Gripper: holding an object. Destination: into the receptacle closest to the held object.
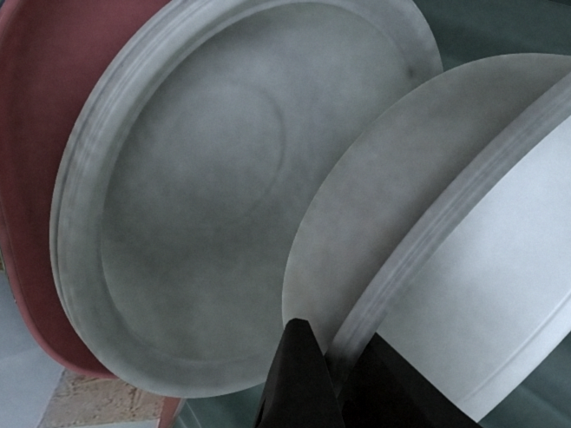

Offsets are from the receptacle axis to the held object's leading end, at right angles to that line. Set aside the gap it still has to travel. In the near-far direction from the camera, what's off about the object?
It's too far from the camera.
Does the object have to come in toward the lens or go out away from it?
in
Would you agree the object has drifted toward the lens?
No
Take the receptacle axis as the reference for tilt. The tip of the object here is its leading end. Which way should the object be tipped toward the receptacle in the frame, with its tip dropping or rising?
dropping
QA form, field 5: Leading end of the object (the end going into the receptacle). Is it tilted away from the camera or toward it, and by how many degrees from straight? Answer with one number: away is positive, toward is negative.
-3°
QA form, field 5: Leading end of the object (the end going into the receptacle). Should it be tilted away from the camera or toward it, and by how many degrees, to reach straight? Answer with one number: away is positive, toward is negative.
3°
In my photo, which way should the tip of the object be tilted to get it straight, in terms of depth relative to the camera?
Away from the camera
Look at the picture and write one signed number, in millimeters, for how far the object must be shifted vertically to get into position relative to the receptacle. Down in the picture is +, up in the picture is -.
+17.2 mm
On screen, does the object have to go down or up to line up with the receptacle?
Down
